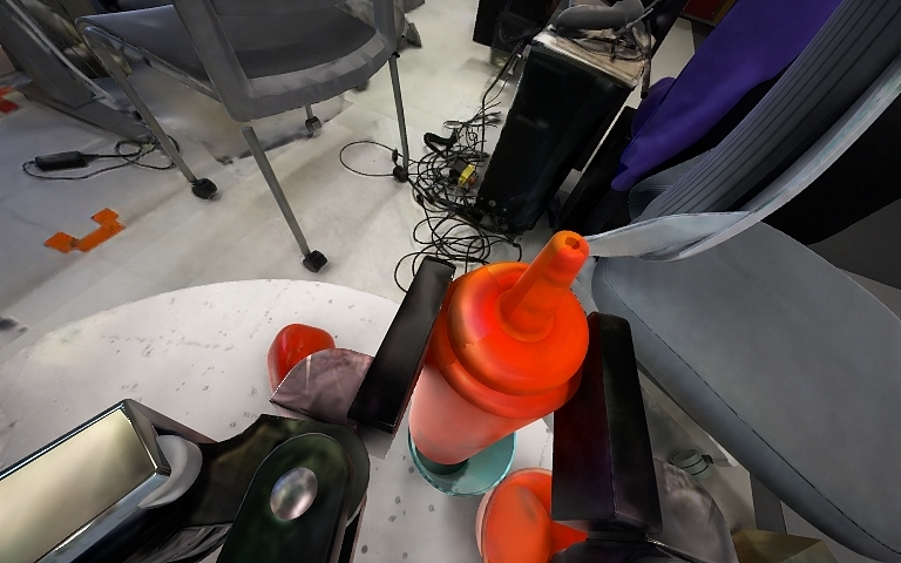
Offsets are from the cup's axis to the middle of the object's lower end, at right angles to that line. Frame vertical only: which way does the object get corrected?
Toward the bottom
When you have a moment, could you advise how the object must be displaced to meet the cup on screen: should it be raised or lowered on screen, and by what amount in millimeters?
Lowered, 4.3 mm
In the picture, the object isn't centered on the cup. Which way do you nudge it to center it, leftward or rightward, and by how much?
Rightward, 7.3 mm
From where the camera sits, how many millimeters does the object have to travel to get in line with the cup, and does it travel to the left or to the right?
7.3 mm, to the right
